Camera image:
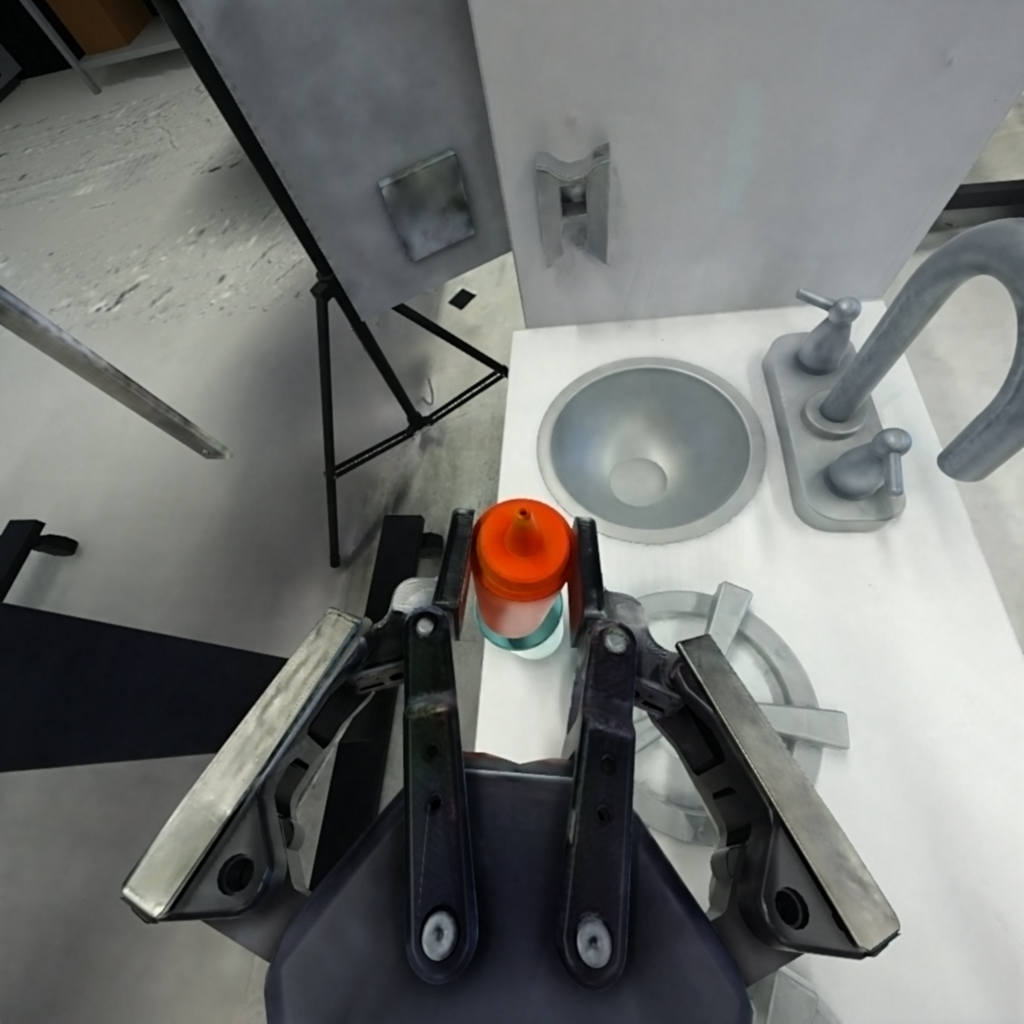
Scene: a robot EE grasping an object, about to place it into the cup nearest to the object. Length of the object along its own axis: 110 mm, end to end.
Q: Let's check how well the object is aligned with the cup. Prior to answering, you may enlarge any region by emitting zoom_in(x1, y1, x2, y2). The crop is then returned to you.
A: zoom_in(300, 420, 570, 690)
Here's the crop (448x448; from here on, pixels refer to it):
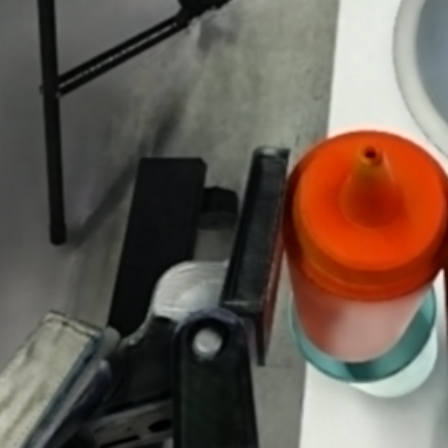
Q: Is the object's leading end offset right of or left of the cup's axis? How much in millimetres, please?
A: left, 0.5 mm
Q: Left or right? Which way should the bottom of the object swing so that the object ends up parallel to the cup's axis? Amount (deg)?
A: right, 11.7 degrees
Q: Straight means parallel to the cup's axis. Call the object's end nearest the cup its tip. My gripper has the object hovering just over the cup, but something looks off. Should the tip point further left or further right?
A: Further right.
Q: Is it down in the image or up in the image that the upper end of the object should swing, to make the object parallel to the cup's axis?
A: up
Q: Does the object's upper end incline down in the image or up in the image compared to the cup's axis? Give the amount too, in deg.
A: down, 1.7 degrees
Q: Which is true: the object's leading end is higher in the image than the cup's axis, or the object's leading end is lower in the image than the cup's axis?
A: lower
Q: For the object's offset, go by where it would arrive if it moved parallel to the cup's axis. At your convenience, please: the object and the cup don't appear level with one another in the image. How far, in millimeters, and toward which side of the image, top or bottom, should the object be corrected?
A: Toward the top, 2.3 mm
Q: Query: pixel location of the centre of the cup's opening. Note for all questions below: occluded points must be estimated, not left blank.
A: [361, 305]
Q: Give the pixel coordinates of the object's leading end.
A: [353, 303]
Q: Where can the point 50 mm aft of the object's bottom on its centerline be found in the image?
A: [361, 258]
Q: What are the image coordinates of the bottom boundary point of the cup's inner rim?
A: [361, 379]
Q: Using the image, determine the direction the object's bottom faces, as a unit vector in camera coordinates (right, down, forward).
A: [-0.04, 0.40, 0.92]
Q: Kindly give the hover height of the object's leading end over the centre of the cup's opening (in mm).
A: 11.9 mm
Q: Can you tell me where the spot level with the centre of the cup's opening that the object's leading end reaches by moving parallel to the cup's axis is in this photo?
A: [359, 312]
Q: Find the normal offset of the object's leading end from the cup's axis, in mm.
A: 2.4 mm
